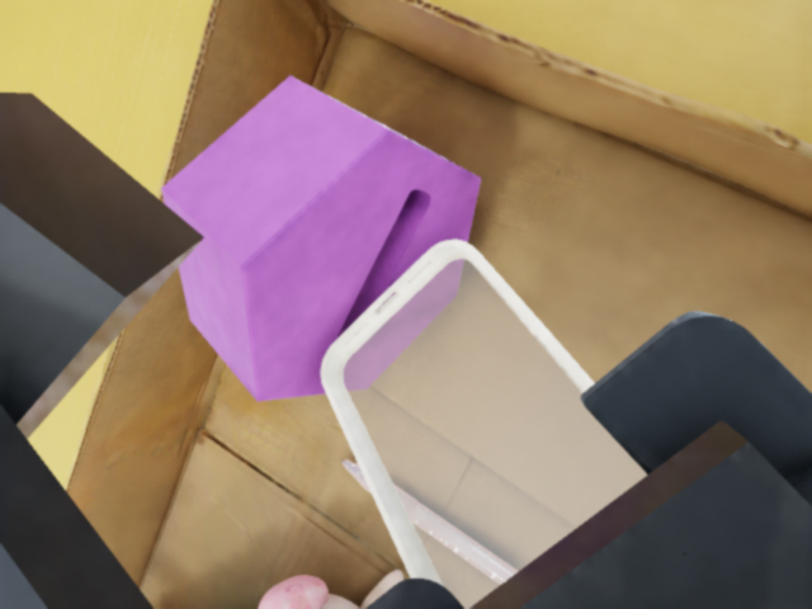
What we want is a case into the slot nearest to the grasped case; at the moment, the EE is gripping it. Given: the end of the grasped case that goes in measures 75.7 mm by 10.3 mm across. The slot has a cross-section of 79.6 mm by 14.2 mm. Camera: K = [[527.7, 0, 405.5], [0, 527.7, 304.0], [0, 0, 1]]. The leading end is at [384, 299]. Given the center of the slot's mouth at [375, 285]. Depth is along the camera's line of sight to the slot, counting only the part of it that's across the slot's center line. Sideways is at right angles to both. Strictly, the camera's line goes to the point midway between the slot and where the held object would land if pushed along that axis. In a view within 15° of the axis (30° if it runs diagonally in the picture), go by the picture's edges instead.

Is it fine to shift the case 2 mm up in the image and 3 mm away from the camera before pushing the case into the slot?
No. Swing the case's tail end 14° up in the image and 6° away from the camera, pivoting on its leading end. Turn it 13° counterclockwise, as seen from its tail end. Then make that move, and push it straight in.
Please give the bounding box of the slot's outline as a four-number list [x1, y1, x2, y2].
[324, 190, 429, 369]
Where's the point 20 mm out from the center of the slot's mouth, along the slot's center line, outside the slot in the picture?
[410, 312]
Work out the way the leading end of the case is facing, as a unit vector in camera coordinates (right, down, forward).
[-0.45, -0.66, 0.60]
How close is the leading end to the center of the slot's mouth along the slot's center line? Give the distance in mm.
9 mm
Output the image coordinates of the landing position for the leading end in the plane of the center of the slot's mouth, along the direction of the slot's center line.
[368, 287]
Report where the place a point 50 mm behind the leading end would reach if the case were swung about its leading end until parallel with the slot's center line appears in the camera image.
[484, 381]
